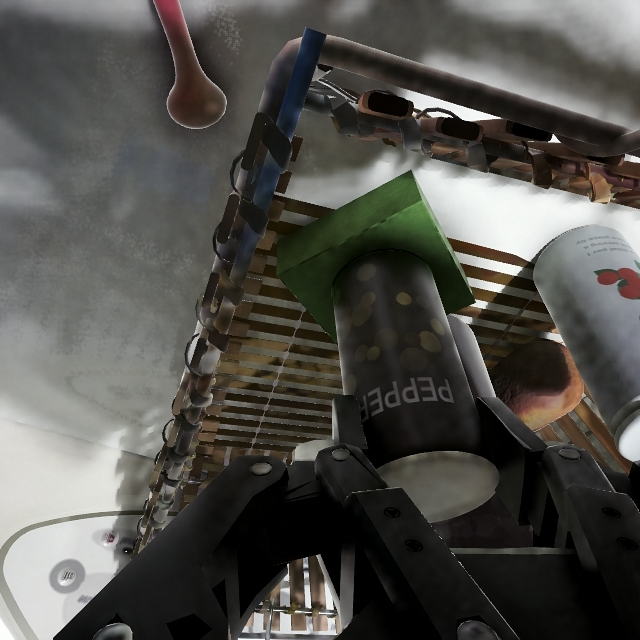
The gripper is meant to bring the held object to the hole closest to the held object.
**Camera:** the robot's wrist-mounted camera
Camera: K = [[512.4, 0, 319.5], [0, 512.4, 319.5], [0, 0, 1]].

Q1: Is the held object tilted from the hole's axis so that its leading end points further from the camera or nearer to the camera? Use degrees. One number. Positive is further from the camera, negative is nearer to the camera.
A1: -1
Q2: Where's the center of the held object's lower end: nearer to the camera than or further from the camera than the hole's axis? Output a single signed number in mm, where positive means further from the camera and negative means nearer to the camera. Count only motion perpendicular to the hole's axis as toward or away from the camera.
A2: -2
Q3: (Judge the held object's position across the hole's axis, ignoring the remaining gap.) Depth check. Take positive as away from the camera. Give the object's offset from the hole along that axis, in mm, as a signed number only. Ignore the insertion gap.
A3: -2
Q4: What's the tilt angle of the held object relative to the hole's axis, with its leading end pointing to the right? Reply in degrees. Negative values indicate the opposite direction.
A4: -1
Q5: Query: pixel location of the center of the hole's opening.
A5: (382, 289)
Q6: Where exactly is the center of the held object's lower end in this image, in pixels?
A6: (381, 287)
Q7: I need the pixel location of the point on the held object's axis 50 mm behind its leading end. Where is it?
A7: (404, 384)
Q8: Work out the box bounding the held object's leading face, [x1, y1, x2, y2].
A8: [333, 248, 431, 321]
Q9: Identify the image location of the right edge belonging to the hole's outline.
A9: (433, 278)
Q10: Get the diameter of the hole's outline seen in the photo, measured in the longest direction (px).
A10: 104 px
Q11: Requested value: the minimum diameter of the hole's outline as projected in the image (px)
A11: 75 px
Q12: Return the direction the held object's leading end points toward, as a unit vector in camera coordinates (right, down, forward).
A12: [-0.07, -0.71, 0.71]
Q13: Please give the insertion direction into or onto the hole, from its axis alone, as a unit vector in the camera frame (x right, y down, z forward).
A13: [-0.05, -0.70, 0.72]
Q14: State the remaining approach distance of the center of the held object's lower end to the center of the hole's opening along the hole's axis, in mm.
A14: 1 mm
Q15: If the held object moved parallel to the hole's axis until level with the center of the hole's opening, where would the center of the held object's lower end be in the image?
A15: (381, 285)
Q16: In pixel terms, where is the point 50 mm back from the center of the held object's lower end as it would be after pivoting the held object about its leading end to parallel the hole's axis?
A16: (401, 382)
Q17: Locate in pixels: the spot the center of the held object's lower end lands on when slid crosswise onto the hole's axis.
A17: (382, 290)
